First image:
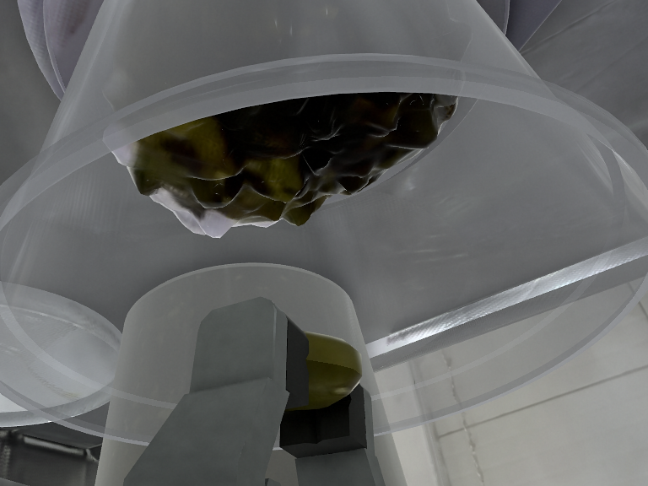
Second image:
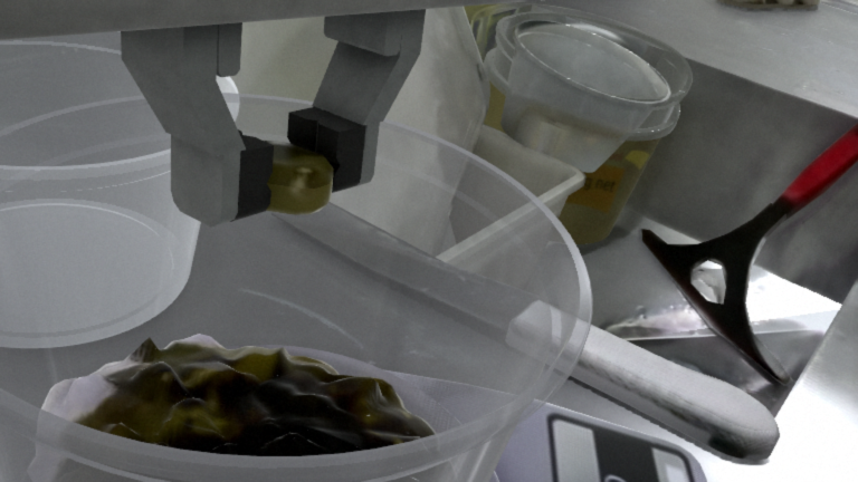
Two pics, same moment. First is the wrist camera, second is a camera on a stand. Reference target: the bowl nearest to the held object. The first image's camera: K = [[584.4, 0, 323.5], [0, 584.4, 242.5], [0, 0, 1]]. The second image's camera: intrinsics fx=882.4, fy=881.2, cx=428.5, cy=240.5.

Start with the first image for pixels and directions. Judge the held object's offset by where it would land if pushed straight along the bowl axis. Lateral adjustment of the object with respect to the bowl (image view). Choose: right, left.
Right
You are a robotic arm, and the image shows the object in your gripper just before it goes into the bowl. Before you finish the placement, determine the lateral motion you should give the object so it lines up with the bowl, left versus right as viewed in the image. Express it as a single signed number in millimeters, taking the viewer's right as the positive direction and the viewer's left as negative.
+7.3 mm
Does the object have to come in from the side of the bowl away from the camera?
No
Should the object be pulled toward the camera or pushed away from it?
pushed
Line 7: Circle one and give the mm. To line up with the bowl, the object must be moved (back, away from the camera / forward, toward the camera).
Back, away from the camera, 4.1 mm
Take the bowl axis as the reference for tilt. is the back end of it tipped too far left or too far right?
left
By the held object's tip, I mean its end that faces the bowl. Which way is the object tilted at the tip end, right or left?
Right
